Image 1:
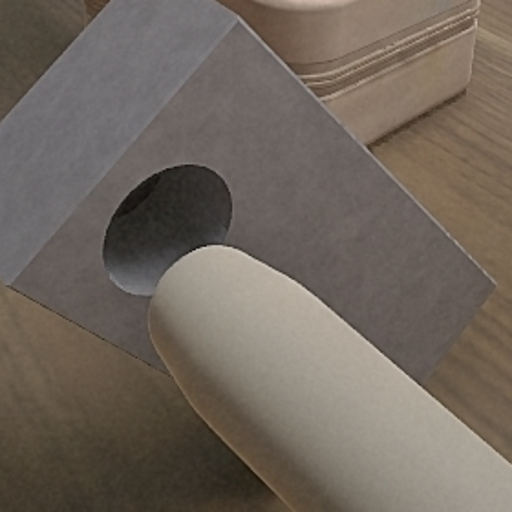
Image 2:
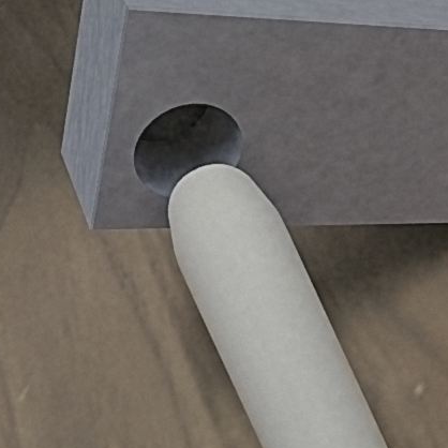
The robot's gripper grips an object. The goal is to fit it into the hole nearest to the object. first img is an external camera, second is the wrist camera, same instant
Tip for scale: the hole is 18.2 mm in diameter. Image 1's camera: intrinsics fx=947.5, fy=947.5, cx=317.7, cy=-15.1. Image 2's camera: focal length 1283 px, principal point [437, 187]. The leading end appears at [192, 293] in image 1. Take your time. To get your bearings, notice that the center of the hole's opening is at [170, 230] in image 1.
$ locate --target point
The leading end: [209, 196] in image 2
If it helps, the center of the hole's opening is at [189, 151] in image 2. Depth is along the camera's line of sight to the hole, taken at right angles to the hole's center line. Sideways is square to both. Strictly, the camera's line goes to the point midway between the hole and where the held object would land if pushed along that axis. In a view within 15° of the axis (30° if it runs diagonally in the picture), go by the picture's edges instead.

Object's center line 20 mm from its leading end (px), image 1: [287, 381]
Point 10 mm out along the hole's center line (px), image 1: [210, 272]
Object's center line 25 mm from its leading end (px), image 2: [247, 280]
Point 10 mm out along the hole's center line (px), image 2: [206, 184]
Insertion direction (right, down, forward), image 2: [-0.41, -0.55, 0.73]
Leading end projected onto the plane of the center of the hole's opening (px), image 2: [195, 169]
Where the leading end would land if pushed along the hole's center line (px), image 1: [161, 258]
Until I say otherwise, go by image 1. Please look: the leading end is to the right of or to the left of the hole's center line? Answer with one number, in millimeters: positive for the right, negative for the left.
-3
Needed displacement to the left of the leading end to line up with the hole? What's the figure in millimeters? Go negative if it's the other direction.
-3
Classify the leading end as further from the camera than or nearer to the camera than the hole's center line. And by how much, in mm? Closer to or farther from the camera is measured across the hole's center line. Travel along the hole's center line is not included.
2 mm further
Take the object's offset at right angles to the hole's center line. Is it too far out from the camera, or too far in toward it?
Too far out from the camera, 2 mm.
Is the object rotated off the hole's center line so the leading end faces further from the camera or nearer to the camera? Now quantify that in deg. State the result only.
5° further
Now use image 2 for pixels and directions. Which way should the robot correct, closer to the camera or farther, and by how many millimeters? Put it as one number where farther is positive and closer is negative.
-4 mm
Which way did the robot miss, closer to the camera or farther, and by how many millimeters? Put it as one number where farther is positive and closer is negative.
+4 mm
